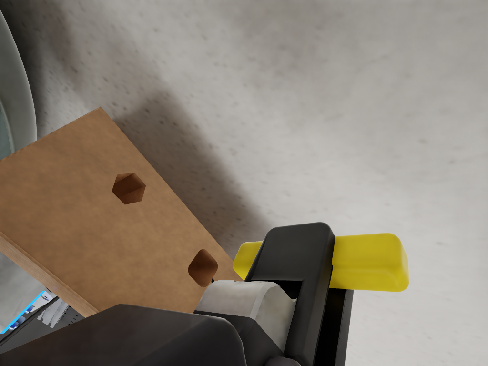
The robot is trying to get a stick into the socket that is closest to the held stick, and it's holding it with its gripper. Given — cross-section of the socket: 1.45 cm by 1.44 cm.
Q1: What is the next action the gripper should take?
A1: Tilt the stick's tail end 5 deg closer to the camera, pivoting on its leading end. Twist it 5 deg clockwise, as seen from its tail end. Move the stick 2 mm down in the image and 8 mm farther from the camera. Then push it straight in.
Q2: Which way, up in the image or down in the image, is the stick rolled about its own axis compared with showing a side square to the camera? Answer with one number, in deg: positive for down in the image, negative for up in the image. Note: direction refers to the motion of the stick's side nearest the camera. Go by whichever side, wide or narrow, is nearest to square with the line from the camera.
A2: -35
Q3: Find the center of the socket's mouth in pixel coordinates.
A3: (203, 268)
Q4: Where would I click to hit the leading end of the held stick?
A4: (242, 262)
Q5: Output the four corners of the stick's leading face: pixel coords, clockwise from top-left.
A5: (240, 240), (255, 258), (245, 285), (227, 267)
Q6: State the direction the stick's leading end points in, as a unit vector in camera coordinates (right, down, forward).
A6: [-0.77, 0.19, 0.62]
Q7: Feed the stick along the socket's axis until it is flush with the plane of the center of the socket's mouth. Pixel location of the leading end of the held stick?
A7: (189, 263)
